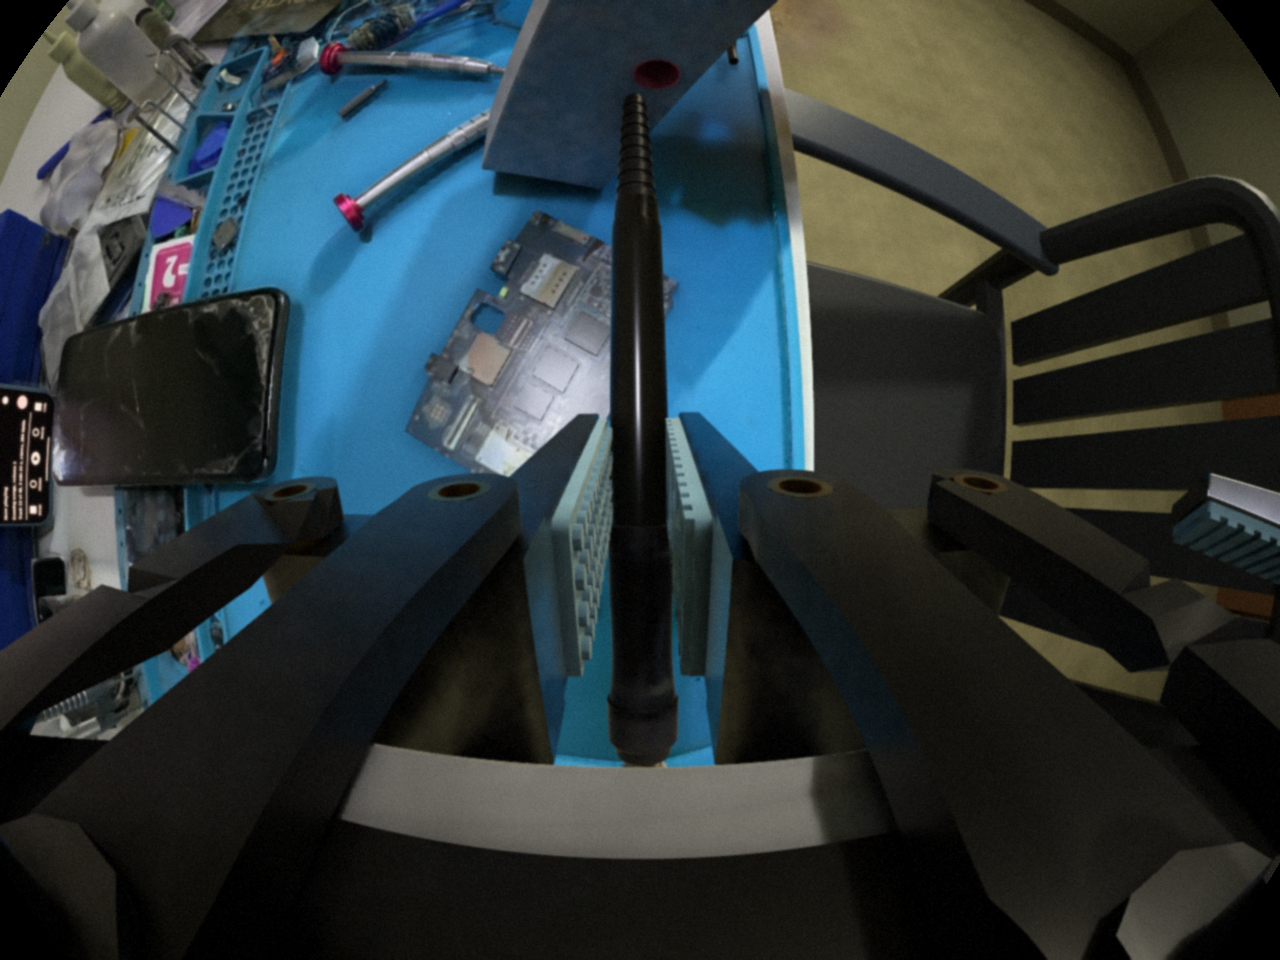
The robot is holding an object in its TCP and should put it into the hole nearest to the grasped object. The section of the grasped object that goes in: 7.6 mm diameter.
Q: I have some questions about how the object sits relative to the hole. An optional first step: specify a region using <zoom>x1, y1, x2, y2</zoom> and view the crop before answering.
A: <zoom>550, 50, 710, 210</zoom>
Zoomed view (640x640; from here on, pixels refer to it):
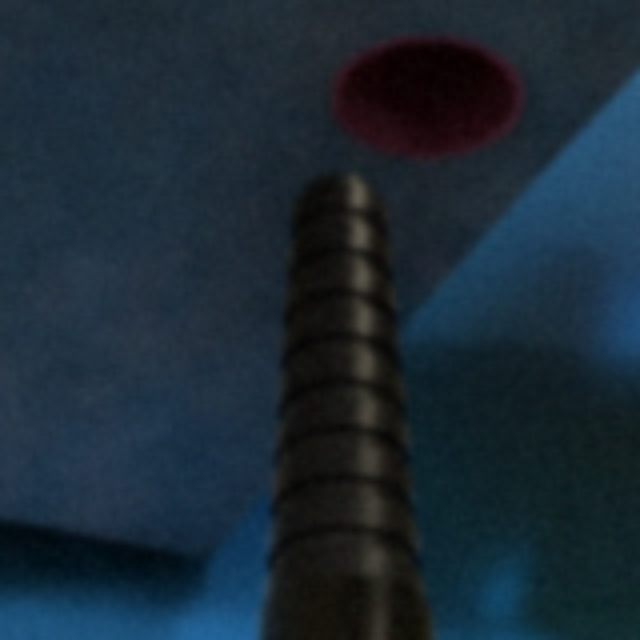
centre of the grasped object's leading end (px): (338, 195)
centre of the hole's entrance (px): (427, 98)
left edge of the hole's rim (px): (338, 99)
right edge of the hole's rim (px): (515, 99)
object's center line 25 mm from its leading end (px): (342, 474)
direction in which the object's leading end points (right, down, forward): [-0.01, -1.00, -0.01]
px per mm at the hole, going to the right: 14.8
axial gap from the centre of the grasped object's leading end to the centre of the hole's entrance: 6.4 mm
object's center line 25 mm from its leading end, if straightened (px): (338, 472)
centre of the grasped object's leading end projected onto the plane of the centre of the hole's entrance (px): (338, 133)
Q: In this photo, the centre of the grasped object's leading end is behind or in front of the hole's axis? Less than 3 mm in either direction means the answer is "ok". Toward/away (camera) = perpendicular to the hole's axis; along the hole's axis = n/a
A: behind
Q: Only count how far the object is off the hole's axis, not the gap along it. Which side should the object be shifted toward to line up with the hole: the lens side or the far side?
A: the lens side
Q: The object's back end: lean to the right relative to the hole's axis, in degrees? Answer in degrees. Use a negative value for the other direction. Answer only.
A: 0.5
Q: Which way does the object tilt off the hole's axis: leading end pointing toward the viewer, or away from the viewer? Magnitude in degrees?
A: toward, 0.7°
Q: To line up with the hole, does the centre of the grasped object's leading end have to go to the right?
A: yes
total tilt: 0.8°
